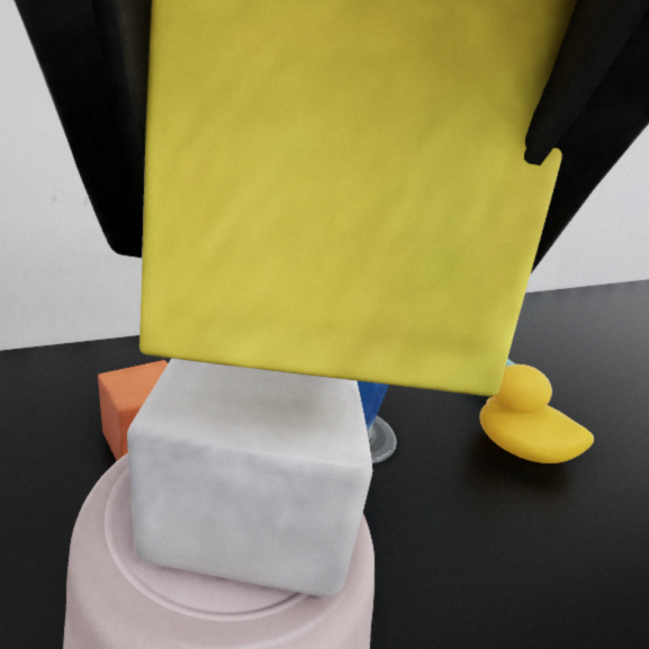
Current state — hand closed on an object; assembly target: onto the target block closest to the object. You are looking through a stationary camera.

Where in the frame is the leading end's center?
[306, 335]
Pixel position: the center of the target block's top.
[258, 382]
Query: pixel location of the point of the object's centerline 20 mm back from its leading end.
[329, 174]
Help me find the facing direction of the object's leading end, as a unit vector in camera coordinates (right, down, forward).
[-0.10, 0.96, 0.25]
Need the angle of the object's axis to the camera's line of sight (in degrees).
77°
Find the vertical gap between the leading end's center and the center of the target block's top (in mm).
12.8 mm
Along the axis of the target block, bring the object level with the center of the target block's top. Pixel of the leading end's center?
[295, 416]
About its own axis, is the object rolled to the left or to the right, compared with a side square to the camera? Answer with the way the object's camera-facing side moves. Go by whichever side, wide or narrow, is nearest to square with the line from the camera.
Right
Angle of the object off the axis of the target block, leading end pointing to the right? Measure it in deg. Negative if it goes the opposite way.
-1
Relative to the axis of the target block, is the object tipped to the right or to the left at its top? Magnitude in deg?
Right, 1°
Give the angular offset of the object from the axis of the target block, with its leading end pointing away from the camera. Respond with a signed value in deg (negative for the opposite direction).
-11
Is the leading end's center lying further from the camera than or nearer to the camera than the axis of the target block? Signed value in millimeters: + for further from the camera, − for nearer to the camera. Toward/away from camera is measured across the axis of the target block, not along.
-8.1
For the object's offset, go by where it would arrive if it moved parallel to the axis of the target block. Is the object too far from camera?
No
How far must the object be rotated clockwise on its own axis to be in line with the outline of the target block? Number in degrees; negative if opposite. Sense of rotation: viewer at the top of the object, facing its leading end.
1
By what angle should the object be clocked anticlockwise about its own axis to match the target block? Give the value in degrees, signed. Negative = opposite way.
-1
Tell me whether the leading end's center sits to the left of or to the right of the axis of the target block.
Right
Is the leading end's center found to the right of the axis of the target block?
Yes
